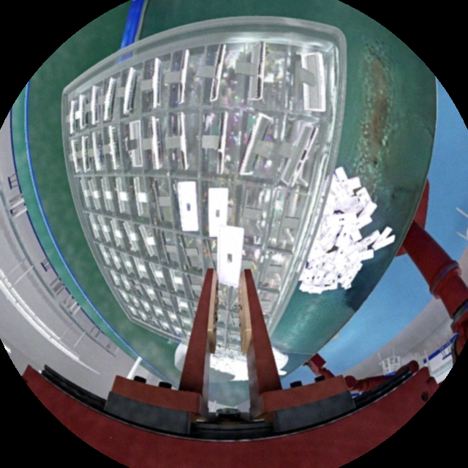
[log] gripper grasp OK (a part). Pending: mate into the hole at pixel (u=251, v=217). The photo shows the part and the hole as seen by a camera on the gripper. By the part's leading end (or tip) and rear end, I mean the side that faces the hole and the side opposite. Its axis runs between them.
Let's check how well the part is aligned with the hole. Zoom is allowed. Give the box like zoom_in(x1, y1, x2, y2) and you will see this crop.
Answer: zoom_in(160, 140, 340, 320)
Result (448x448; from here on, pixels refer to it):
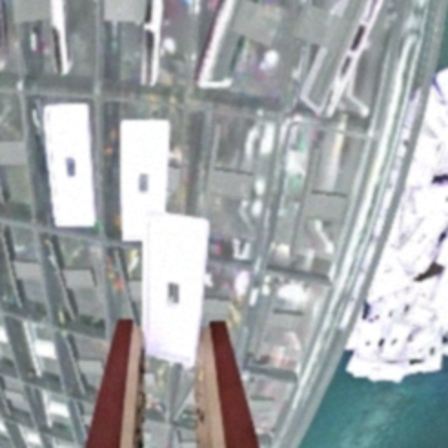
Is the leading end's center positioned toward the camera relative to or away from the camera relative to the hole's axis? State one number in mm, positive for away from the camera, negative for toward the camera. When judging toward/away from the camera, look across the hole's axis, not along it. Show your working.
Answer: Leading end at (174,291), hole at (227,194)
Gap along the axis ≈ 30.9 mm
Pushed straight in, it lands at (205,218)
Its miss has a component of 31.1 px away from the camera
Scale that way ≈ 3.39 px/mm
Offset = 31.1 / 3.39 = 9.2 mm
Final answer: 9.2
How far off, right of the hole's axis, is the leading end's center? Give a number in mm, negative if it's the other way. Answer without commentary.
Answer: -3.0
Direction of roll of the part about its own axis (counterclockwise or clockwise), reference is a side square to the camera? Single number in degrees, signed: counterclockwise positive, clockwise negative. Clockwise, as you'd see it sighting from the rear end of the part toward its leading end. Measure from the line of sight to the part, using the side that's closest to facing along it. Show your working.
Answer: Across its leading end, its midline runs from (146,285) to (203,296)
Square to the camera, that would run from (148,279) to (201,302)
So it's rolled about 17° counterclockwise
Final answer: 17
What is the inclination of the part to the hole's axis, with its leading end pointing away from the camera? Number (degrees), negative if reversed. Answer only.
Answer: 1
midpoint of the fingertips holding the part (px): (170,361)
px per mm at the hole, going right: 4.0
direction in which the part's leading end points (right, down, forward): [0.25, -0.48, 0.84]
